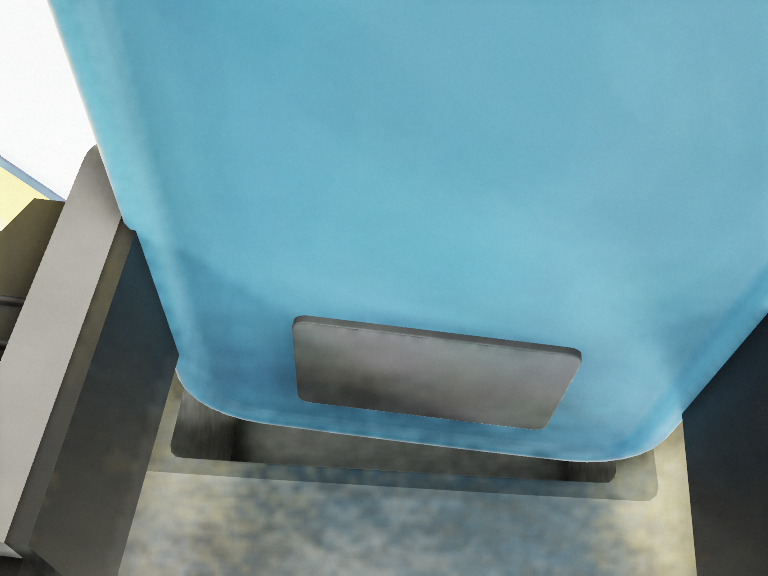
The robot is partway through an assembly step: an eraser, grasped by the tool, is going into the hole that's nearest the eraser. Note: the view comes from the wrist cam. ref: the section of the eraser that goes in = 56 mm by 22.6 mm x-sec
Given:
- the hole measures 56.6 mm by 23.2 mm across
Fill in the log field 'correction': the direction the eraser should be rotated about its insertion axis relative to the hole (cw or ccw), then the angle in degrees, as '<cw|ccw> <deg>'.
ccw 2
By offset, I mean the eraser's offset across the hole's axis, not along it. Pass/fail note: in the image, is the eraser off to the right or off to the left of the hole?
Off to the right
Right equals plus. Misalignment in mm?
3.4 mm
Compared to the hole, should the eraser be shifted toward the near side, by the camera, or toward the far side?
Toward the near side, 1.1 mm.
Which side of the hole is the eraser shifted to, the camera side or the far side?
The far side, 1.1 mm.
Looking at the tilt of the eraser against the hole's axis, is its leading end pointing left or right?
Left
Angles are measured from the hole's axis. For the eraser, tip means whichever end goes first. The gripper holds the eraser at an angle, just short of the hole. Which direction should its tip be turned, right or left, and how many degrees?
Right, 5 degrees
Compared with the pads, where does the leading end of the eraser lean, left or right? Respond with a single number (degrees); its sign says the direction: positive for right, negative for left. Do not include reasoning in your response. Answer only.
-1
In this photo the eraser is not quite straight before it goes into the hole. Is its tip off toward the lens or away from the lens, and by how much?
Away from the lens, 2°
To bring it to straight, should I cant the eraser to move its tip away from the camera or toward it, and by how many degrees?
Tip toward the camera, 2°
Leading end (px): [420, 365]
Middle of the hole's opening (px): [394, 388]
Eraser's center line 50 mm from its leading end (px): [479, 76]
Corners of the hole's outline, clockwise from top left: [203, 304], [603, 324], [617, 484], [168, 457]
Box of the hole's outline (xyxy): [168, 304, 617, 484]
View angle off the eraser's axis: 28°
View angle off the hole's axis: 27°
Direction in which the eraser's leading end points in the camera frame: [-0.06, 0.53, 0.84]
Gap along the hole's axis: 4.3 mm
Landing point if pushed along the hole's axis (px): [420, 381]
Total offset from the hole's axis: 3.5 mm
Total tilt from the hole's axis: 5°
